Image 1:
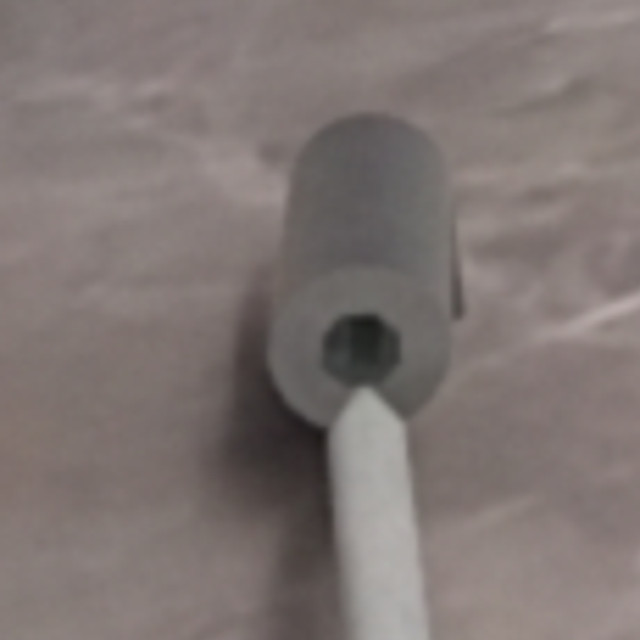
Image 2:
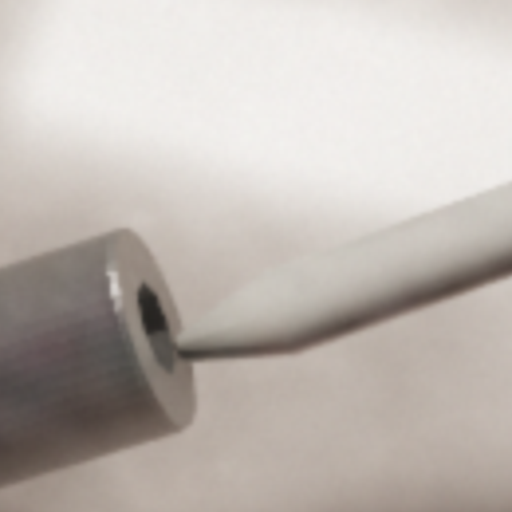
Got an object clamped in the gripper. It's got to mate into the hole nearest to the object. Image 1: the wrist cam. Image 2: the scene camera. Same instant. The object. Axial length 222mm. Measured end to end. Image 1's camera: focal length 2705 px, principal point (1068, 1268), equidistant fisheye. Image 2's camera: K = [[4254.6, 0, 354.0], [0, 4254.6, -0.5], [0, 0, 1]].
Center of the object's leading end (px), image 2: (178, 350)
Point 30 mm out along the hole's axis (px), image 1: (352, 525)
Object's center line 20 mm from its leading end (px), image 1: (374, 515)
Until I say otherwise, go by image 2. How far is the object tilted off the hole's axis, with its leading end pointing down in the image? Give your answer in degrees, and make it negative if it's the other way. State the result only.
2
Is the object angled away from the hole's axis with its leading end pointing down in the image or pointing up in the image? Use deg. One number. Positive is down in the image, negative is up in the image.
2
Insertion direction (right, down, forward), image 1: [-0.20, -0.69, 0.69]
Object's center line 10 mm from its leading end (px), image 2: (306, 303)
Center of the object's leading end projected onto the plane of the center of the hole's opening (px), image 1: (362, 396)
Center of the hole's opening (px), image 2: (156, 328)
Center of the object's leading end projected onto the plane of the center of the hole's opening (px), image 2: (176, 351)
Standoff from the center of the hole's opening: 0 mm
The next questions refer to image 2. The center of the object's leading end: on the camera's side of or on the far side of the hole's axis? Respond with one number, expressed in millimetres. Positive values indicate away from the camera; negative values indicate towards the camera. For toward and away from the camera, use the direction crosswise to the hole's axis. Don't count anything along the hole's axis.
4
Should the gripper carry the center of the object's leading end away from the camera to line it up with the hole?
No
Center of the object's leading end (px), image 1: (362, 397)
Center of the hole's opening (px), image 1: (360, 350)
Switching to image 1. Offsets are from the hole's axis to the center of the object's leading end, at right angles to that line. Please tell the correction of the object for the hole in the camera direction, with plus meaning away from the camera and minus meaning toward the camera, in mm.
-4 mm
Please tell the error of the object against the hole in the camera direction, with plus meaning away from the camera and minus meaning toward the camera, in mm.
+4 mm
